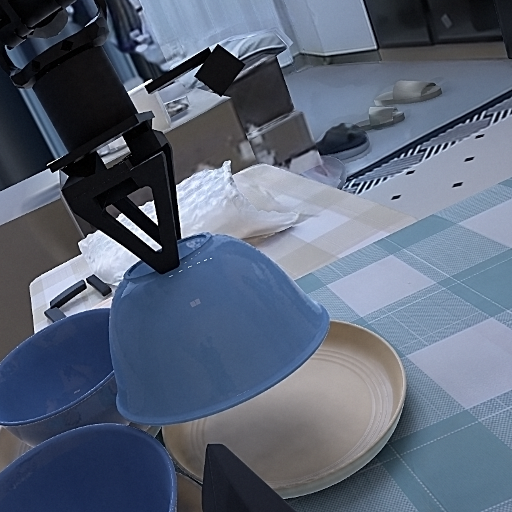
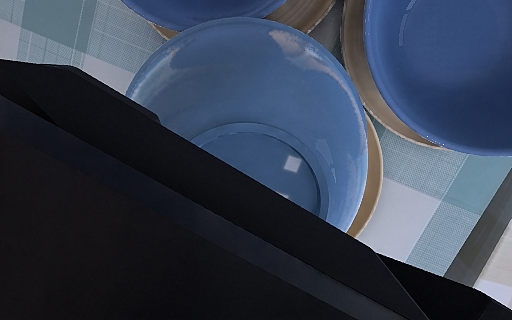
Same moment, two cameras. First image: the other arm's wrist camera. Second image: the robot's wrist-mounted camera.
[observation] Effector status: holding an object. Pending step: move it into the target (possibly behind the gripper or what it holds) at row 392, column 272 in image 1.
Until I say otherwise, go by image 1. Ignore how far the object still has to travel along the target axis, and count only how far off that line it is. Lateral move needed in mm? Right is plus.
27.1 mm

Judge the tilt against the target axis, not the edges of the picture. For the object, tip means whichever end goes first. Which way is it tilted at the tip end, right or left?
right

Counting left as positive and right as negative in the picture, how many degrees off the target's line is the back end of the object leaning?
2°

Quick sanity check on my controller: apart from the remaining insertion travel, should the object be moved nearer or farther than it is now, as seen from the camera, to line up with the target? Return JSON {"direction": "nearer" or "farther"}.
{"direction": "farther"}

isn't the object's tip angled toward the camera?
yes

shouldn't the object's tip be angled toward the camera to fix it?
no

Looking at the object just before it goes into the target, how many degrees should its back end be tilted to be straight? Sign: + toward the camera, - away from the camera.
+11°
